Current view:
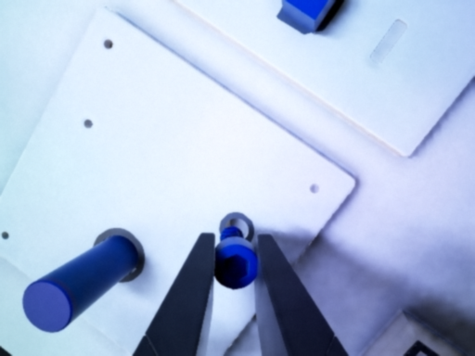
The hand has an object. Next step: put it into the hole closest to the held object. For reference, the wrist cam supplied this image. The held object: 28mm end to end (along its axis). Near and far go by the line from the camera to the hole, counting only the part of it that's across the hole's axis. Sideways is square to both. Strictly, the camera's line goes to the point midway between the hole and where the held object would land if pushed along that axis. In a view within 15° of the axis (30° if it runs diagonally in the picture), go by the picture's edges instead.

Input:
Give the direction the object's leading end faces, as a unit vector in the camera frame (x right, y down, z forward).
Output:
[-0.05, -0.12, 0.99]

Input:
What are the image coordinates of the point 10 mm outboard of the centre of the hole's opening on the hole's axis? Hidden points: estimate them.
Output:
(231, 238)

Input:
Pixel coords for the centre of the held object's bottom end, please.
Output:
(231, 237)

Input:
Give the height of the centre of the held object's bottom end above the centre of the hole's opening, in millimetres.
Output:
8.0

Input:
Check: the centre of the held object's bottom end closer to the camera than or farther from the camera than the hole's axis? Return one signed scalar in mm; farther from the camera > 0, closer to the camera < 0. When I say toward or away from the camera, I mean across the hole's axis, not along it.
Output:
+0.4

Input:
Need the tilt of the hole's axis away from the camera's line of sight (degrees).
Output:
19

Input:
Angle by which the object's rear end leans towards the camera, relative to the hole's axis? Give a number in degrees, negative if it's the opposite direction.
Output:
+8

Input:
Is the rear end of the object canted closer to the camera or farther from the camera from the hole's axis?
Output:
closer

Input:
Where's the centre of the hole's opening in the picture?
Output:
(236, 229)

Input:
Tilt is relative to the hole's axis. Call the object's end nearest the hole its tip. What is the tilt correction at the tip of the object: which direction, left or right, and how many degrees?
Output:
Right, 10°

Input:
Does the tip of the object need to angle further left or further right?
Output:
Further right

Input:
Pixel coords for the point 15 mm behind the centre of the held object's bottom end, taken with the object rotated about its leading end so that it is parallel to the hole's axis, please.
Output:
(222, 252)
